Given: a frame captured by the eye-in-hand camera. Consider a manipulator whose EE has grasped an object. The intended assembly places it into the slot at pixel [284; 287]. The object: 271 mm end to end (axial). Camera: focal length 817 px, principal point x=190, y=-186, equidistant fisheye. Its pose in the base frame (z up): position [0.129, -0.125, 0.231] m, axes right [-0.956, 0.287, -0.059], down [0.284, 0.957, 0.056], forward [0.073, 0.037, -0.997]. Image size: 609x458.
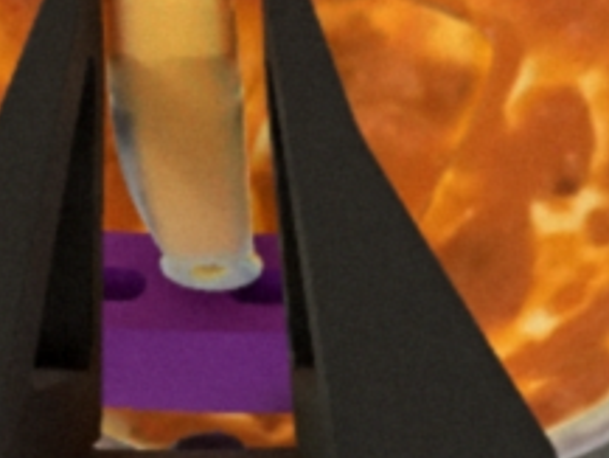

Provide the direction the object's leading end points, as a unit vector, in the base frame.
[0.19, 0.85, -0.50]

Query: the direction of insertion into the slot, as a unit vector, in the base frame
[0.21, 0.91, -0.36]

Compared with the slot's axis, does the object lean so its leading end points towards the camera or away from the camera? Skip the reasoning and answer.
Away

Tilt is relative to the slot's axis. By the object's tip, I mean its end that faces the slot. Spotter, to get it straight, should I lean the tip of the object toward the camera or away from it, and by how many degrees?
Toward the camera, 9°

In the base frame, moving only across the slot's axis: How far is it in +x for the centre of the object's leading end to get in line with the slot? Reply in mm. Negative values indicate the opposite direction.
-15.5

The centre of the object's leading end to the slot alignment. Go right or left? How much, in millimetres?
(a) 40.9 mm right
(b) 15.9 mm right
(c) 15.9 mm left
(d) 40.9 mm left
b

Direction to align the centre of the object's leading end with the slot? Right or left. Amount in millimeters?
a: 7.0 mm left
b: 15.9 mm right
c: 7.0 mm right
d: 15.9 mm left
b
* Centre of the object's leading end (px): x=214, y=284
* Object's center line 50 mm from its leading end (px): x=196, y=174
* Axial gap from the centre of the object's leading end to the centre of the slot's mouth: 2.8 mm
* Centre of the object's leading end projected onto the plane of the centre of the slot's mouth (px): x=215, y=291
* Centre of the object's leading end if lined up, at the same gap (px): x=284, y=280
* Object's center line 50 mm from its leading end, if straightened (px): x=197, y=142
